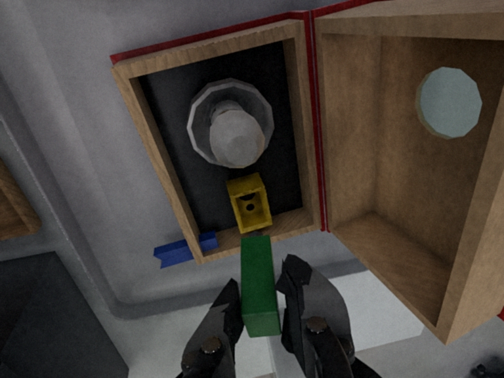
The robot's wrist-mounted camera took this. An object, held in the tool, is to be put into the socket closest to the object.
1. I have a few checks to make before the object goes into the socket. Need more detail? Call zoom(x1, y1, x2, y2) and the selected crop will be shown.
zoom(170, 140, 360, 330)
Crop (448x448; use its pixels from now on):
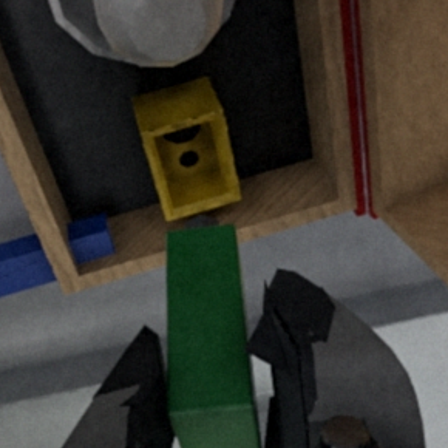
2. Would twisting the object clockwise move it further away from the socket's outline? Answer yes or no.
Yes
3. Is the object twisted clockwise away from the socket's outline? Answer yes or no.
Yes
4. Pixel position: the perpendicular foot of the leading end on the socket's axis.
(217, 237)
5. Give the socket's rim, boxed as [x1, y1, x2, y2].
[149, 118, 234, 214]
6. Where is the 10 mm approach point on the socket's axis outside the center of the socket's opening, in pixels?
(200, 186)
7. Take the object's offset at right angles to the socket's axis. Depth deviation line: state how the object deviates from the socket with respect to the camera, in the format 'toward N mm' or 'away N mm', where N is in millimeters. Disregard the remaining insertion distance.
toward 1.6 mm
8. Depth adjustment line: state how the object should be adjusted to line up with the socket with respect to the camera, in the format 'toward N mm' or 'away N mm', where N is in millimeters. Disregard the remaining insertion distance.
away 1.6 mm
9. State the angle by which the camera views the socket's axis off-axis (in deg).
38°
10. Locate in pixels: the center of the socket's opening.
(193, 168)
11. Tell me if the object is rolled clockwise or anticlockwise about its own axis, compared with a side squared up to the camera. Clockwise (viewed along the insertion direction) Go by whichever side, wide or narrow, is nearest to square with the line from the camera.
anticlockwise
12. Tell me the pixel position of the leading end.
(204, 237)
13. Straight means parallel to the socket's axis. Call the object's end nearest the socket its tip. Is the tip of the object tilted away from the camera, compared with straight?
No
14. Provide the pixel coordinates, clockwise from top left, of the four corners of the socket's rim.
(149, 137), (217, 118), (234, 196), (171, 214)
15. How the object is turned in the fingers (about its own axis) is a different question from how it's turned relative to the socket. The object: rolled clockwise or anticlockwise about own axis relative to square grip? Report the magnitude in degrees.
clockwise, 1°
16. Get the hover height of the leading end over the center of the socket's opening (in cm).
3.44 cm
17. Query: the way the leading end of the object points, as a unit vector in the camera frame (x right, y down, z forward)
[-0.04, -0.67, 0.74]
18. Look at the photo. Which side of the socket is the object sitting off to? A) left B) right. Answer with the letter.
A
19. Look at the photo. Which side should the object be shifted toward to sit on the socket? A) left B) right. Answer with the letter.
B
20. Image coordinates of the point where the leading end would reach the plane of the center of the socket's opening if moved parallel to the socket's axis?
(182, 168)
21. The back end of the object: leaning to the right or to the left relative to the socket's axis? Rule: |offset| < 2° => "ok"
left
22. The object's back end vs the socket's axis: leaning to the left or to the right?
left
